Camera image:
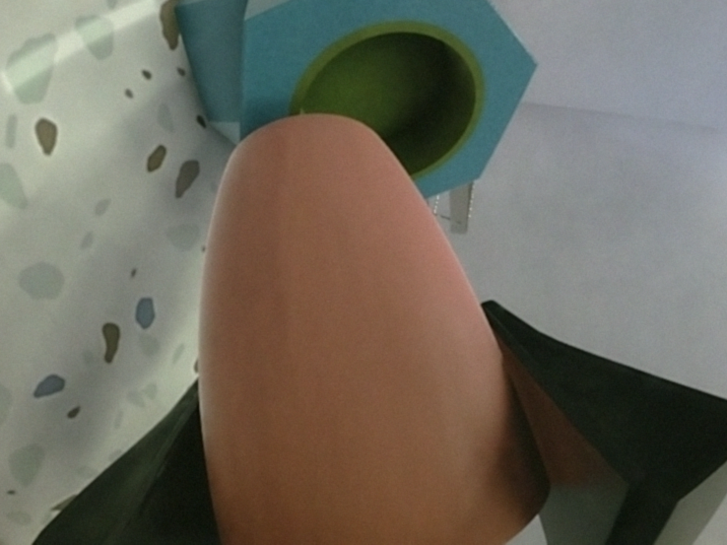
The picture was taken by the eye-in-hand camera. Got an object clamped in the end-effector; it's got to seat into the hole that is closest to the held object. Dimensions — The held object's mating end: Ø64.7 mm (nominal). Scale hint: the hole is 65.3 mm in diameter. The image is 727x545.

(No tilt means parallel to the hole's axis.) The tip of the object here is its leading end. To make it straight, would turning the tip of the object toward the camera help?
No

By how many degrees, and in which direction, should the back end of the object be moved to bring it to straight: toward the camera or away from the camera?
11°, toward the camera

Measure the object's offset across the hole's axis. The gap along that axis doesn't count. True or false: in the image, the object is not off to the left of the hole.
False

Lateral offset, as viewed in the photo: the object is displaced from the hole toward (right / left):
Left

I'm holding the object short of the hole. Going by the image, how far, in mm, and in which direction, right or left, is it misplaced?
32.9 mm, left
